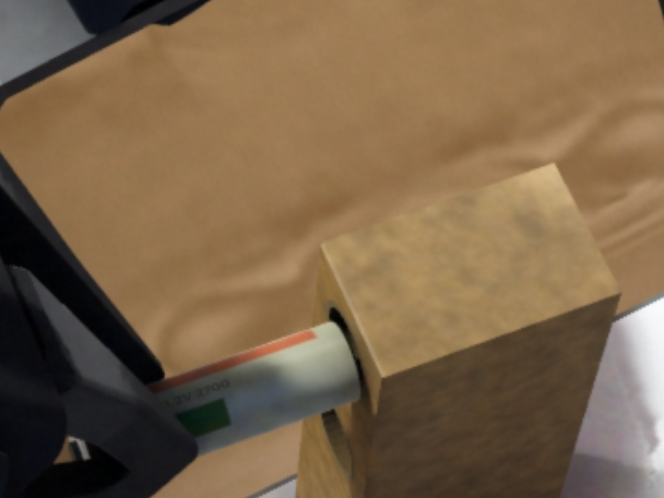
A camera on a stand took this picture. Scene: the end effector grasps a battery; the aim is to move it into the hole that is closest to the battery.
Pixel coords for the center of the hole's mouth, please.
[346, 348]
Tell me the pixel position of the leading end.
[348, 359]
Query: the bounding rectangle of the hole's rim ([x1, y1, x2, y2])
[329, 307, 363, 390]
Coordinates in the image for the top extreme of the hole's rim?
[331, 307]
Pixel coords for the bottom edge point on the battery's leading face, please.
[361, 398]
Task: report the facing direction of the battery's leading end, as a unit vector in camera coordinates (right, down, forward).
[0.92, -0.30, 0.27]
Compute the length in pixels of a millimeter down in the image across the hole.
5.9
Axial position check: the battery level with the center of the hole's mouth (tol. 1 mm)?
Yes
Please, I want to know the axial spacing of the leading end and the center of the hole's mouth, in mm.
0.7 mm
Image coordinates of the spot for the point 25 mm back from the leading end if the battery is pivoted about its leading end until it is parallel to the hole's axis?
[211, 407]
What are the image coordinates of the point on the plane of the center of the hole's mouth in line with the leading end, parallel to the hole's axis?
[352, 358]
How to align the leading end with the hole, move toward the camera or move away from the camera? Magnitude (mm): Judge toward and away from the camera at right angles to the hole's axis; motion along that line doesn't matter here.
Away, 2.0 mm
